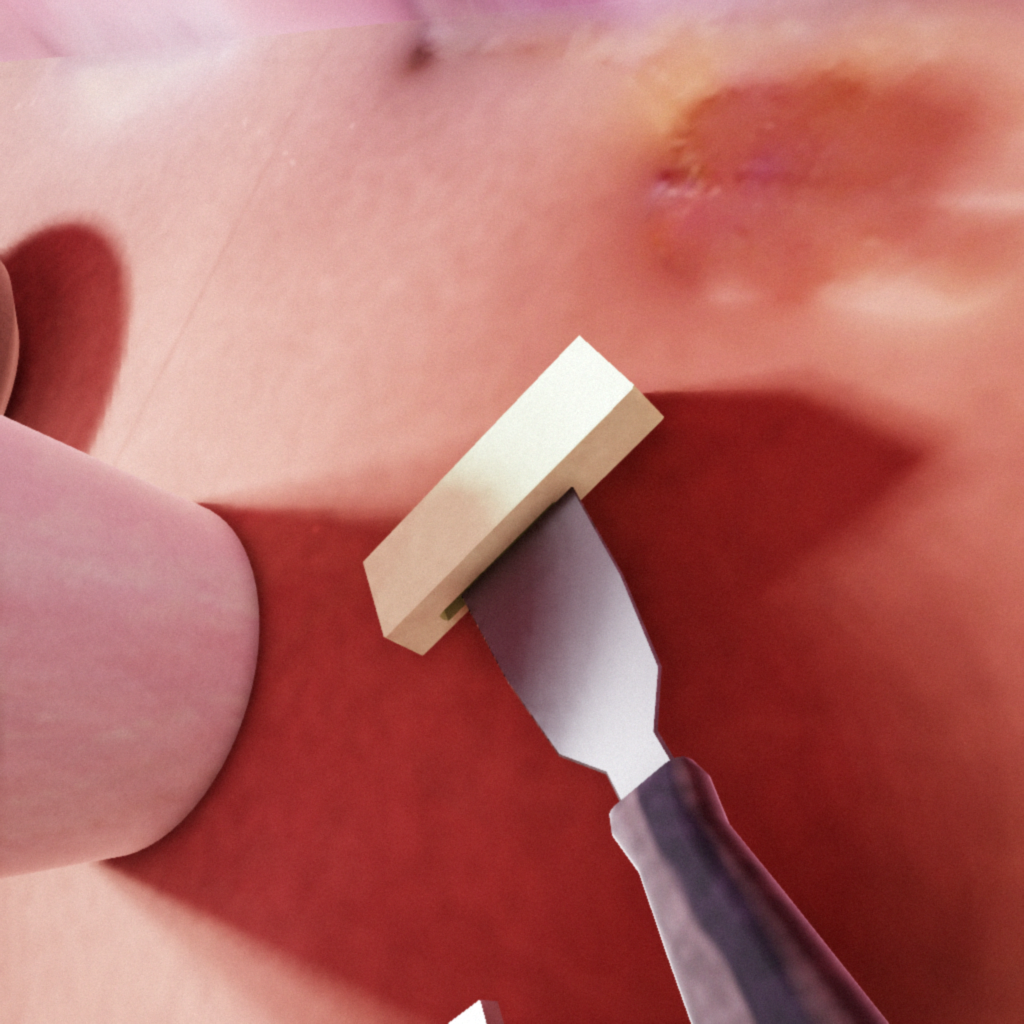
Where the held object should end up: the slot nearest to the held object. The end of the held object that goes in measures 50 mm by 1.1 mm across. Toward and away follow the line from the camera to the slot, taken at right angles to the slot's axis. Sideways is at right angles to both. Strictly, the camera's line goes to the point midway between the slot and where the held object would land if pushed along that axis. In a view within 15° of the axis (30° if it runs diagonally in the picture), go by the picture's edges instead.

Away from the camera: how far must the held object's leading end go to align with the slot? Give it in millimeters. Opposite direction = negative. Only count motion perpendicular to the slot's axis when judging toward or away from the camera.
4.4
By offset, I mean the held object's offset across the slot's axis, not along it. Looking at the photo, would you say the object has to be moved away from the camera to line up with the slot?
Yes
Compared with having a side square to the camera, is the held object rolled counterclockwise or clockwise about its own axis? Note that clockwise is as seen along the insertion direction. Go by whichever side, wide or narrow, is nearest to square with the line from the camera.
counterclockwise
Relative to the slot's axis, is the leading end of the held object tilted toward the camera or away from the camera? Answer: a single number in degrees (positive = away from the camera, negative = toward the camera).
-0.5
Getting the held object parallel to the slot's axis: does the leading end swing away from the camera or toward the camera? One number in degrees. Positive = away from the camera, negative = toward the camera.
0.5
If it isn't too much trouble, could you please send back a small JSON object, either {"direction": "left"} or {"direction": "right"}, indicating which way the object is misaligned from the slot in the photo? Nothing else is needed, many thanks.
{"direction": "right"}
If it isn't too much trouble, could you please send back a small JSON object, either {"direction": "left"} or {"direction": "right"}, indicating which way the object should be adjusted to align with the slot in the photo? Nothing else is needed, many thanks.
{"direction": "left"}
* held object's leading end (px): (516, 542)
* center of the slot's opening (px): (499, 562)
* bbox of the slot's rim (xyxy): [437, 499, 564, 622]
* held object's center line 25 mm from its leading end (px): (544, 594)
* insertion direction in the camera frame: [-0.32, -0.54, 0.77]
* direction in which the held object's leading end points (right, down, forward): [-0.32, -0.55, 0.77]
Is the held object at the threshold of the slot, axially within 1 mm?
yes
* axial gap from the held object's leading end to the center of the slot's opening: 0.4 mm
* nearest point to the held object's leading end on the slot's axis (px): (500, 563)
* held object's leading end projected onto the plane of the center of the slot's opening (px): (515, 542)
